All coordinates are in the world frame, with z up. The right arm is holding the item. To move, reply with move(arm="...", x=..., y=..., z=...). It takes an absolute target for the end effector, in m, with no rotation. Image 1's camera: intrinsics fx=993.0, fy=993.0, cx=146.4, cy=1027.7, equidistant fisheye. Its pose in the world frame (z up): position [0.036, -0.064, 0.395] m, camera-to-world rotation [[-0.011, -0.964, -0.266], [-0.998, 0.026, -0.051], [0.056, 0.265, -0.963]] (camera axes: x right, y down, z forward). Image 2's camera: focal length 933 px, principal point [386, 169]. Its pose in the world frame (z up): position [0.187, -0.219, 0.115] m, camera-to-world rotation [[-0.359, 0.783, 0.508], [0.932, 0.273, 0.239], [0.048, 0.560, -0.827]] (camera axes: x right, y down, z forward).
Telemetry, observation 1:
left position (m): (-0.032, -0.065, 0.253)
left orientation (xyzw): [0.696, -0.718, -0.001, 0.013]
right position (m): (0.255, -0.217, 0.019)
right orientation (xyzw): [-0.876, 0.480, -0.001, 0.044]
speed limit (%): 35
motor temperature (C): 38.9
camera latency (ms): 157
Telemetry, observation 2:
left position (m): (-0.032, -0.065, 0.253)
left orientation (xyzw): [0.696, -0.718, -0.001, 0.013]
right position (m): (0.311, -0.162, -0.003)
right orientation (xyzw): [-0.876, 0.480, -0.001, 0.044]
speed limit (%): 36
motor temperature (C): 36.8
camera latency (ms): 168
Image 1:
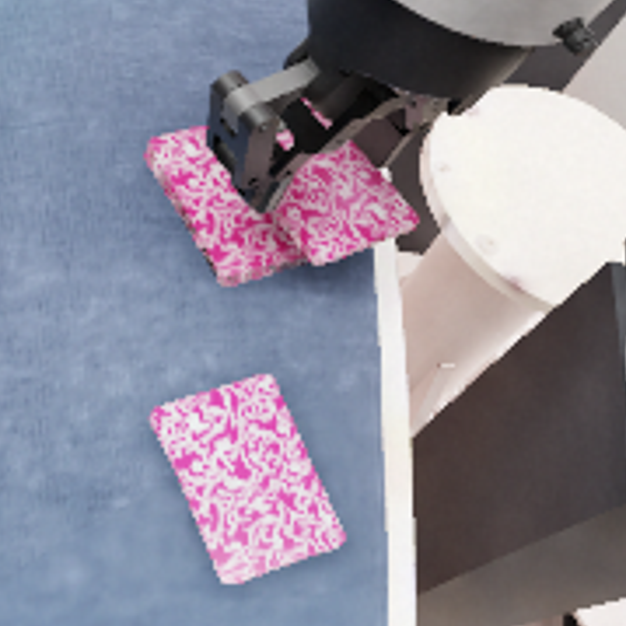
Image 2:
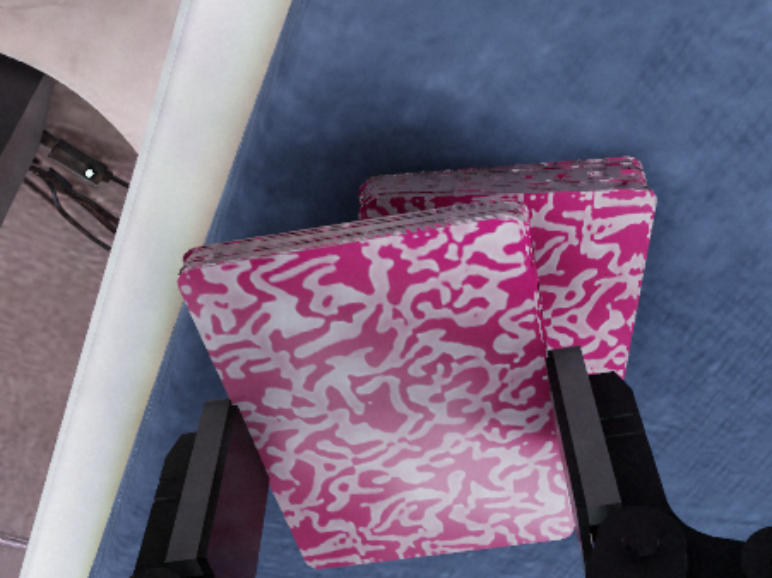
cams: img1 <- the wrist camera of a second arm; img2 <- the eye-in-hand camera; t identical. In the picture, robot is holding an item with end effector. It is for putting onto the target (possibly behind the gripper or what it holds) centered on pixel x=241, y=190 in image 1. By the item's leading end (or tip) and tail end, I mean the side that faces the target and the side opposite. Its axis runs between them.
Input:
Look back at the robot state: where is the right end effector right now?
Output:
(0.311, -0.162, -0.003)

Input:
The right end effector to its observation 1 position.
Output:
move(arm="right", x=0.255, y=-0.217, z=0.019)

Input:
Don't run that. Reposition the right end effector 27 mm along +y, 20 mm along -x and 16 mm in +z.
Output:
move(arm="right", x=0.291, y=-0.135, z=0.013)
